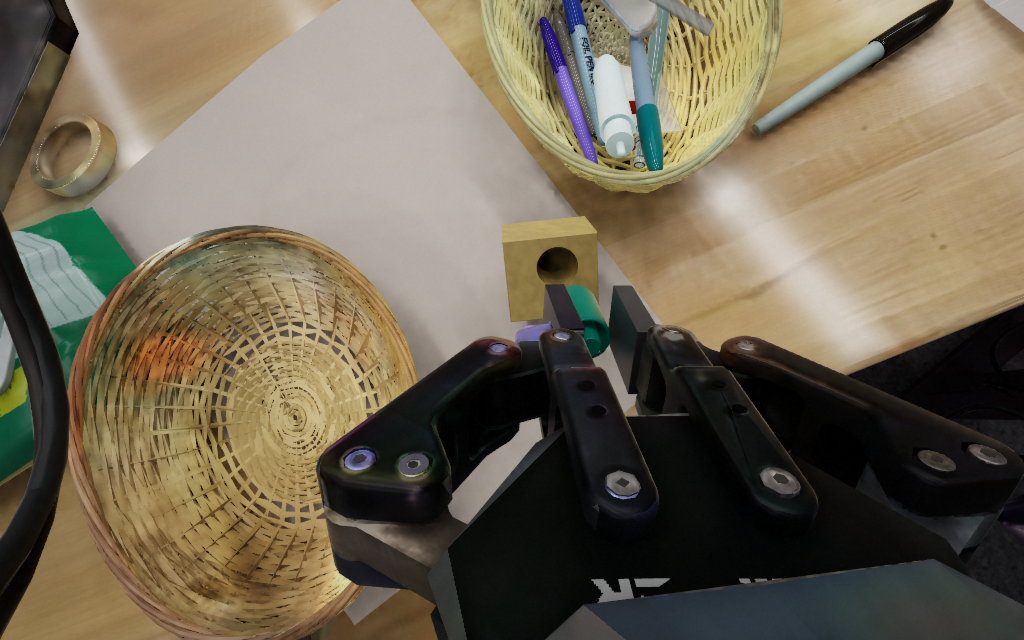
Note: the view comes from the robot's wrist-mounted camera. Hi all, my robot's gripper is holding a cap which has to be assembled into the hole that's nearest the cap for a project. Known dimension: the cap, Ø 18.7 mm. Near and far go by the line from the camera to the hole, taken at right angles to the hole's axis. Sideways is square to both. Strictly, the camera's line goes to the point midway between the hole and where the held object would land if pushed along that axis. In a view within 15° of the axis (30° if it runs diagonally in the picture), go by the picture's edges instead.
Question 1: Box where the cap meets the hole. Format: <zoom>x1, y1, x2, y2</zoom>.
<zoom>490, 190, 660, 360</zoom>
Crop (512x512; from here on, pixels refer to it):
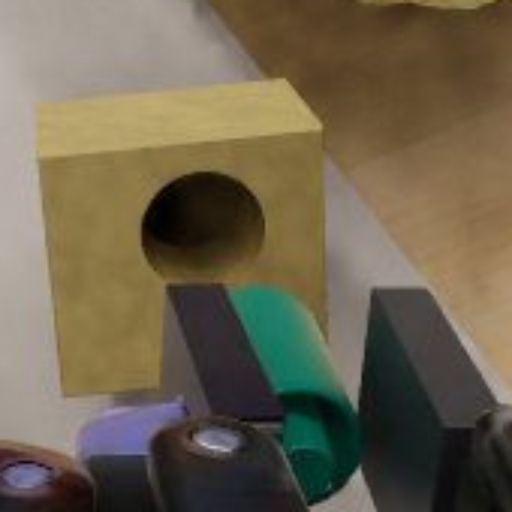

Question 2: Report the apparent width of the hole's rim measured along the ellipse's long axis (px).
126 px

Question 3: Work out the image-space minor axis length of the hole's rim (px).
117 px

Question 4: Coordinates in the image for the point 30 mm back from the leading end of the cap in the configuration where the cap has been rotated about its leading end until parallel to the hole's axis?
(291, 452)

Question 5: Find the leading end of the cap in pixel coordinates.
(252, 351)

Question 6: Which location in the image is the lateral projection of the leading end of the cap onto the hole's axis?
(233, 314)

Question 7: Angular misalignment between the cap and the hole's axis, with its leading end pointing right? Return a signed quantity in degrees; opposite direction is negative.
-1

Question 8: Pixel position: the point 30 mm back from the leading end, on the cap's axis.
(293, 450)

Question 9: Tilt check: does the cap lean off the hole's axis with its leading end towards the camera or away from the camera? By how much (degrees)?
0°

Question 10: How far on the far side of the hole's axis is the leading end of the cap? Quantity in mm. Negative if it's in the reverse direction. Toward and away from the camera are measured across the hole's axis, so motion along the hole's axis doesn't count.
+6.2

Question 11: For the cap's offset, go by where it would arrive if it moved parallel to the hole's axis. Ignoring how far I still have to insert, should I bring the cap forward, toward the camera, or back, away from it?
I should bring it forward.

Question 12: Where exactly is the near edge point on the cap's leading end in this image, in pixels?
(229, 291)

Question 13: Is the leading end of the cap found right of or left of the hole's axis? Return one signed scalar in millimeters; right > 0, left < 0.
+0.5

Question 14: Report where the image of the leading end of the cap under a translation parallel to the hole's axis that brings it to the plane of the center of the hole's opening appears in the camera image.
(219, 265)

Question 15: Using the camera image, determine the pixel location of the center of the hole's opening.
(202, 232)

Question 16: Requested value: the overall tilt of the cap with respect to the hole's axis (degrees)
1°
